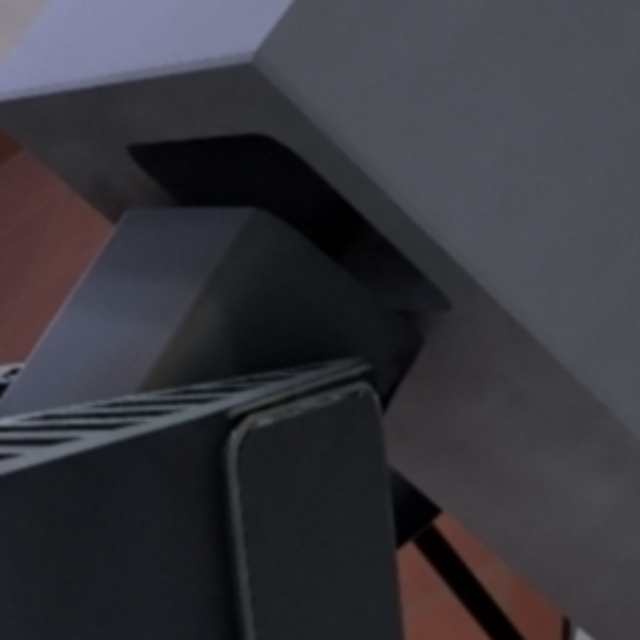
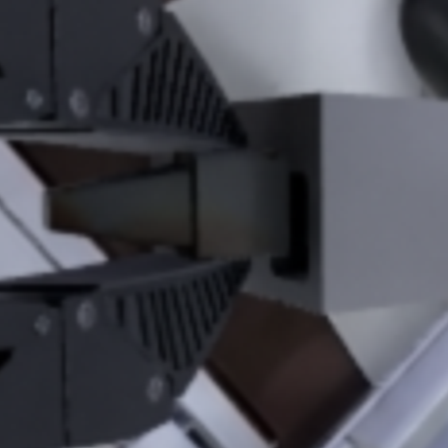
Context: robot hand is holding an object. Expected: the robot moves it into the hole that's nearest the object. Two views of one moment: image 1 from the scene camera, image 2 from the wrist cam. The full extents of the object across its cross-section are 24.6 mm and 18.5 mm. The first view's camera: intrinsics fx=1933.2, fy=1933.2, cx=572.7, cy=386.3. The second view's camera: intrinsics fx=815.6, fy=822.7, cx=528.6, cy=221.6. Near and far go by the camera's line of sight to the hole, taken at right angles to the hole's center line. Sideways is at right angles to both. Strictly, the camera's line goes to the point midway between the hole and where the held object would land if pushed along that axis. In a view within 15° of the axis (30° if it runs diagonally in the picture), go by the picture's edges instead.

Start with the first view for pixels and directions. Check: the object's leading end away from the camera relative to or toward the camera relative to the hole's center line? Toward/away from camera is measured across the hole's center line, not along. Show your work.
The first view: leading end at (272, 275), hole at (284, 226)
The second view: leading end at (274, 202), hole at (288, 226)
Let g be the gap along the axis, d the offset away from the first view's camera, and s the offset to the right in the first view
s ≈ 1.5 mm
In the first view it looks 3.7 mm out along the axis: 0.95 g + 0.31 d = 3.7
In the second view it looks -6.0 mm across the axis (down is positive): -0.95 d + 0.31 s = -6.0
Solving: g = 1.7 mm, d = 6.8 mm
=> away
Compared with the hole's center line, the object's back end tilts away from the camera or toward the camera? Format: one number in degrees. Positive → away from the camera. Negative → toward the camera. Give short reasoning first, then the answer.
If it were straight, the object would be seen about 73° from end-on
It's seen about 74° from end-on
Its back end leans 74 - 73 = 1° away from the camera, so its leading end points toward the camera
=> 1
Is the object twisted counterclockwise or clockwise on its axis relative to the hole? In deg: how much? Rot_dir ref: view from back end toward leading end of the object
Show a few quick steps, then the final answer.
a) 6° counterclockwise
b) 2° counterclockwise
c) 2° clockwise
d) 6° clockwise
Across its leading end, its midline runs from (187, 207) to (353, 339)
Matched to the hole, that would run from (185, 207) to (354, 339)
So it's rolled about 2° clockwise
=> c
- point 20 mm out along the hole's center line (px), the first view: (131, 439)
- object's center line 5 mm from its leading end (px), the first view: (240, 328)
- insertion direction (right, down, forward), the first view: [0.51, -0.80, 0.32]
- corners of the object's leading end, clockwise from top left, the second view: (259, 150), (288, 152), (289, 256), (260, 247)
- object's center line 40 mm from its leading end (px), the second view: (92, 209)
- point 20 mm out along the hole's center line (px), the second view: (206, 230)
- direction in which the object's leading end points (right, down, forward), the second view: [0.78, -0.05, 0.63]
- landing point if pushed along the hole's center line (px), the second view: (280, 201)
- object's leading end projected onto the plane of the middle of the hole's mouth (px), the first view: (284, 259)
